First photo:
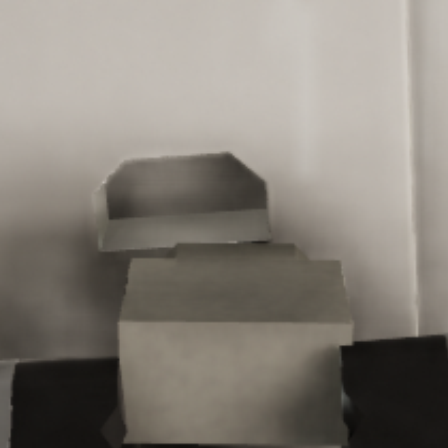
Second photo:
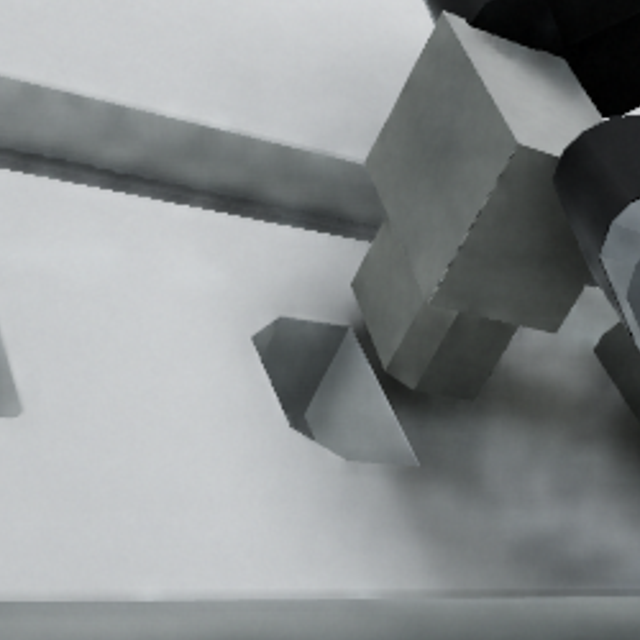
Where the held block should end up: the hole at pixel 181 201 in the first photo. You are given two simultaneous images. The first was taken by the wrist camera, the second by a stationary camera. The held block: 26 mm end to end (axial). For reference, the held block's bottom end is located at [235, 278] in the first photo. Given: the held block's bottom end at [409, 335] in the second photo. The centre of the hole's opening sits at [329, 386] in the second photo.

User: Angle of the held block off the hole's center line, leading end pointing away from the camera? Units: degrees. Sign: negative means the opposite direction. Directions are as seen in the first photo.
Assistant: -0.9
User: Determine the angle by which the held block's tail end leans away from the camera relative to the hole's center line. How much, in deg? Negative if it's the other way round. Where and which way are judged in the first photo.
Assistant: +0.9
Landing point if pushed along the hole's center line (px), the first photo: [235, 269]
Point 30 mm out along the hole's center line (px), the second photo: [481, 94]
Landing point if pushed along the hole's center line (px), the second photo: [396, 358]
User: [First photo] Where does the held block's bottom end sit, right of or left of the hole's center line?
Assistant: Right
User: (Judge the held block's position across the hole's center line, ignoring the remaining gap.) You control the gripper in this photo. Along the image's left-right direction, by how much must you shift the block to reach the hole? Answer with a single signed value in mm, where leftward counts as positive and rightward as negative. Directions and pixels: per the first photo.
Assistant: +6.3 mm
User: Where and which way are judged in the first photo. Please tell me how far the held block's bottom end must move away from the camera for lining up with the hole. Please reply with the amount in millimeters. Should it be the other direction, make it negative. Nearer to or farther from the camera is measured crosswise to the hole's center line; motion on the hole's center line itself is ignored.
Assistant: -7.4
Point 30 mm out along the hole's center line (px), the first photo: [168, 304]
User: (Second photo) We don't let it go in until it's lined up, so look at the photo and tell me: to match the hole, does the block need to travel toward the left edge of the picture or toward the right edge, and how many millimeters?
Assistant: Toward the left edge, 3.9 mm
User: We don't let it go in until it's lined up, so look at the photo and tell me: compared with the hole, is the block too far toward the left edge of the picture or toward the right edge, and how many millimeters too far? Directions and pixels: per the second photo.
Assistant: Toward the right edge, 3.9 mm
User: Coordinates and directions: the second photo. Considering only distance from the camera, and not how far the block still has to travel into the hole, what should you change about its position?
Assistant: Move it closer to the camera
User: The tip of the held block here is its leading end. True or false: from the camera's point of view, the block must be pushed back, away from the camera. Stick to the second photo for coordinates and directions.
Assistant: False
